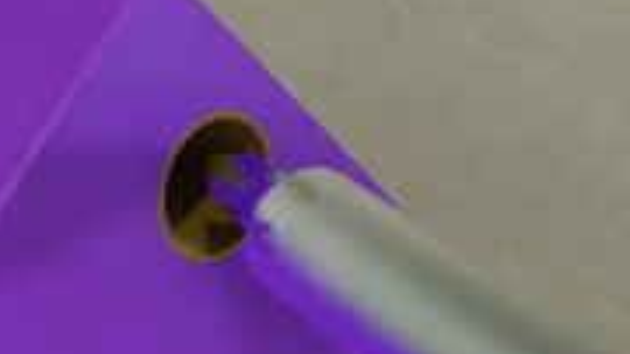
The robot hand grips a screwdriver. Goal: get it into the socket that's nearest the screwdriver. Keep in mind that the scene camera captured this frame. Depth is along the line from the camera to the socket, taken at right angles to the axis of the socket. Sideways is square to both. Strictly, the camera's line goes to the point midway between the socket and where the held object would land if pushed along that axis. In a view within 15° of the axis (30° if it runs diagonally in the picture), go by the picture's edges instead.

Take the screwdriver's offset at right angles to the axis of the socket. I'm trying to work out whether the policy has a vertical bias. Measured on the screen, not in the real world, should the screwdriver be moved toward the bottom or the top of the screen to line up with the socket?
Bottom
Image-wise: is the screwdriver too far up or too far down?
Too far up
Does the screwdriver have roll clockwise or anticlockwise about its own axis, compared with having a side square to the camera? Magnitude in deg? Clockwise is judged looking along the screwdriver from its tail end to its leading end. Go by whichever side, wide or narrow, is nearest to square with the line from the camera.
clockwise, 5.6°
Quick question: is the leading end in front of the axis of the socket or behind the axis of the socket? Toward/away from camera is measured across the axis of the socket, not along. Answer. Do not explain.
in front
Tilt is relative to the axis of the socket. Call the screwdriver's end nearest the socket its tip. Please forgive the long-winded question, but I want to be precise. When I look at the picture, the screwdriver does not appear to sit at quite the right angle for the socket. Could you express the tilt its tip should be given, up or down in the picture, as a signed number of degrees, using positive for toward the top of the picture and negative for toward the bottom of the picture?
-9.4°
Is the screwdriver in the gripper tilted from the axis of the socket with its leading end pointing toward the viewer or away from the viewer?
away
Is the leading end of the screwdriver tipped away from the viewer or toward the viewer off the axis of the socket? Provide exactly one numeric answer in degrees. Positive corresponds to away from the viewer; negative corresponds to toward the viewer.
9.1
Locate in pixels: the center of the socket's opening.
(217, 186)
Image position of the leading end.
(210, 163)
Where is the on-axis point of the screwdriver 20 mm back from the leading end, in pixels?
(385, 286)
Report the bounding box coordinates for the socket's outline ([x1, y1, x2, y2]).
[164, 117, 268, 255]
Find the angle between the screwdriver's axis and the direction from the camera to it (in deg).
40.5°
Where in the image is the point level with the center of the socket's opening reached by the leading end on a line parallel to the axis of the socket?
(197, 158)
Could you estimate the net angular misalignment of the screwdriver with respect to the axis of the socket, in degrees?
13.0°
